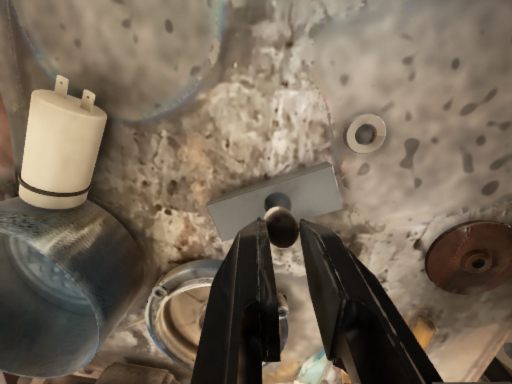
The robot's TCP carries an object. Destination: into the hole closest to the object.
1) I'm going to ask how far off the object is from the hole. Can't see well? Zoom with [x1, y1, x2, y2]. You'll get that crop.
[230, 160, 330, 260]
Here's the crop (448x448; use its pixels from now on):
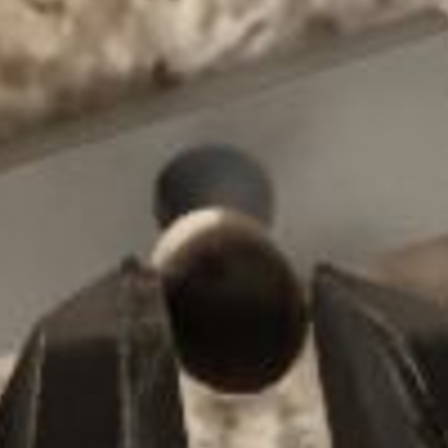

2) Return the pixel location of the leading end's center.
[218, 277]

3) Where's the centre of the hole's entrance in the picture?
[214, 205]

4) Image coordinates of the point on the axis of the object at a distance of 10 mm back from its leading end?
[226, 303]

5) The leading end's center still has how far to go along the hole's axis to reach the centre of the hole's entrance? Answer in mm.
21.0 mm

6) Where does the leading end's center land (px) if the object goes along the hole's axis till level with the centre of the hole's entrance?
[215, 211]

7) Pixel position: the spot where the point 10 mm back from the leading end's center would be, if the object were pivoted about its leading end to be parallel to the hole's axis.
[220, 318]

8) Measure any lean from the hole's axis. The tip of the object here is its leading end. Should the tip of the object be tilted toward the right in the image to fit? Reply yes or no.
yes

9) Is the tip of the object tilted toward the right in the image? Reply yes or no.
no

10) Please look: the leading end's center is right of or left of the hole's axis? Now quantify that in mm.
right, 0.2 mm

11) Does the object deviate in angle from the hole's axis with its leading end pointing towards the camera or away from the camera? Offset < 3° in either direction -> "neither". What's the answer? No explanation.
away
